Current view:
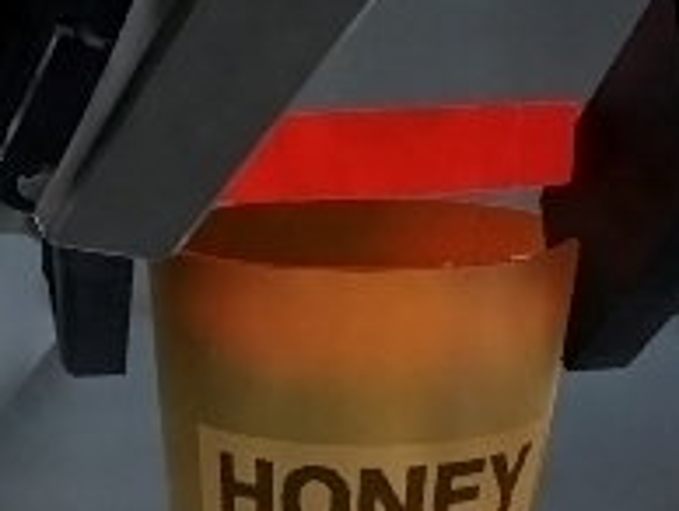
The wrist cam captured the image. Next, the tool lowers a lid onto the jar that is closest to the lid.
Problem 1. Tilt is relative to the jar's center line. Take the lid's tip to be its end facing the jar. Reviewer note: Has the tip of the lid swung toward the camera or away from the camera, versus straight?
The tip has swung 6° toward the camera.
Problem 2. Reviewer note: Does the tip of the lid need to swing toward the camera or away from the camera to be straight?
The tip needs to swing 6° away from the camera.
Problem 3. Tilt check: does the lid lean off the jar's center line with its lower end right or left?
Right
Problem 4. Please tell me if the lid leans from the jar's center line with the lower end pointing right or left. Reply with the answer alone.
Right
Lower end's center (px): (327, 190)
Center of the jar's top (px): (360, 228)
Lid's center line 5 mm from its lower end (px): (328, 141)
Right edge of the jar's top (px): (585, 228)
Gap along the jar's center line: 3.5 mm
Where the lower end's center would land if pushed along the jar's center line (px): (325, 224)
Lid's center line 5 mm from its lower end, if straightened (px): (329, 141)
